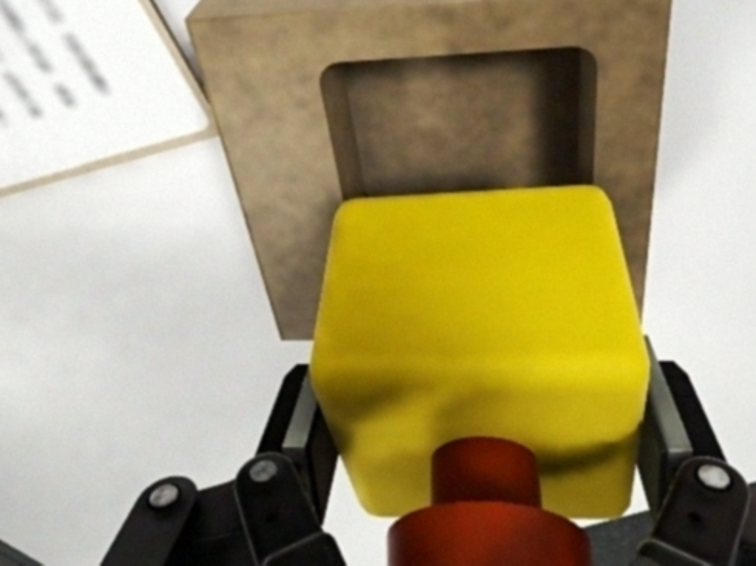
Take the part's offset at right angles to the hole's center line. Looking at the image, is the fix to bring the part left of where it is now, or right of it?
The fix is to bring it left.
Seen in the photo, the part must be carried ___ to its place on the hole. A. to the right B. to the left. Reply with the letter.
B
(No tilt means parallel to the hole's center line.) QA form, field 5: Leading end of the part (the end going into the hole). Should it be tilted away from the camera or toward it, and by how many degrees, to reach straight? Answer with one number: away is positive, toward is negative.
6.6°
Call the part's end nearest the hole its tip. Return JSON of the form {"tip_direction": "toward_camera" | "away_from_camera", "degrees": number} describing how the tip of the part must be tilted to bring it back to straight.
{"tip_direction": "away_from_camera", "degrees": 6.6}
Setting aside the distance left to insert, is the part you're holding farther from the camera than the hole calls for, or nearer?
Farther
